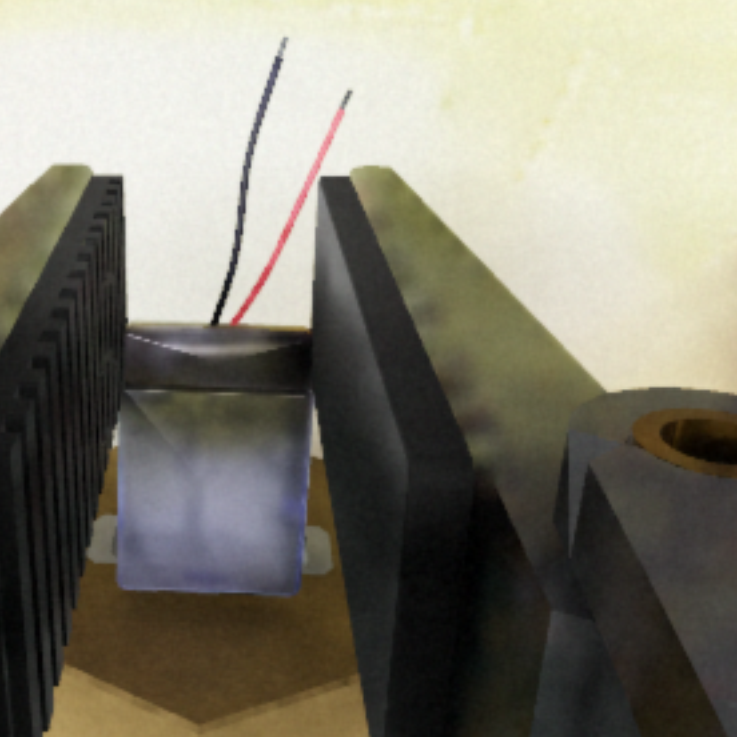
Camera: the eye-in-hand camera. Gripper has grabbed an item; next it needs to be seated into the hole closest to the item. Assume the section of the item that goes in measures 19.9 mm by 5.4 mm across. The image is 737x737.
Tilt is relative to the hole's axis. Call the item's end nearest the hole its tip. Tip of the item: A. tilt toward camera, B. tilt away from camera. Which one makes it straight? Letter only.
B

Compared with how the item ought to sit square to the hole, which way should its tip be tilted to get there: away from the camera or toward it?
Away from the camera

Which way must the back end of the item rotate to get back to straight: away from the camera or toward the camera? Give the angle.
Toward the camera, 9°

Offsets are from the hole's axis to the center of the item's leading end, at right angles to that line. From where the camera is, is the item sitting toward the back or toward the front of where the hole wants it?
front
